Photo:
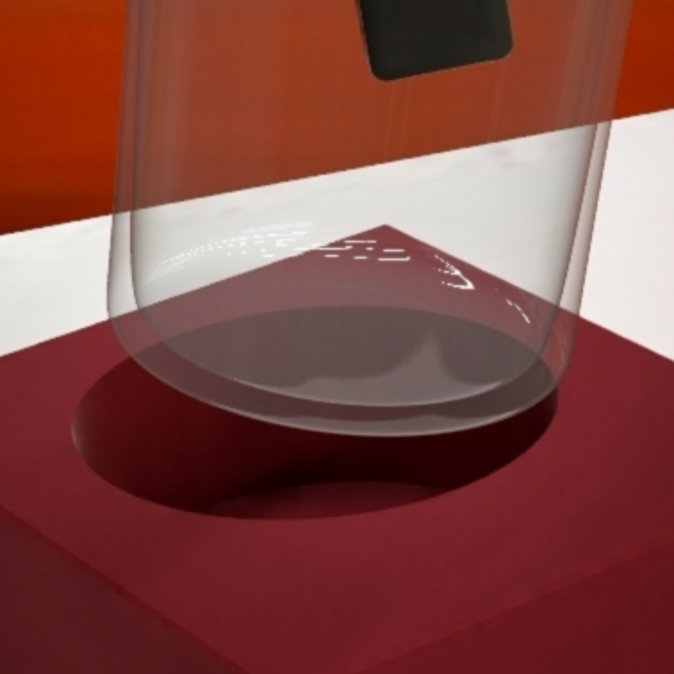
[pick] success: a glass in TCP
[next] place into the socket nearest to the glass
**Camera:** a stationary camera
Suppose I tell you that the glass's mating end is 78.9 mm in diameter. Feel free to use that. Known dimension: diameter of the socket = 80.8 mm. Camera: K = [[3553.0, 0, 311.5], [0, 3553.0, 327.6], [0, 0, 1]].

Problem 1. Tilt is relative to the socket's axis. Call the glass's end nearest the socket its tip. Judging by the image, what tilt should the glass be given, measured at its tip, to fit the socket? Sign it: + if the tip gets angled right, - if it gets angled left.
10.4°
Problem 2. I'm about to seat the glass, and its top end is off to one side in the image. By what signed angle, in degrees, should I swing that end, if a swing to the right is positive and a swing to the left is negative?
-10.4°
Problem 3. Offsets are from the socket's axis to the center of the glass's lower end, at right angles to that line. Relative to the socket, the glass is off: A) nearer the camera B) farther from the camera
B
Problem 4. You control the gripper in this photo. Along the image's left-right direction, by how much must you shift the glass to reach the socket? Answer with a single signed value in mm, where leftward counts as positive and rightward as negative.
+4.5 mm
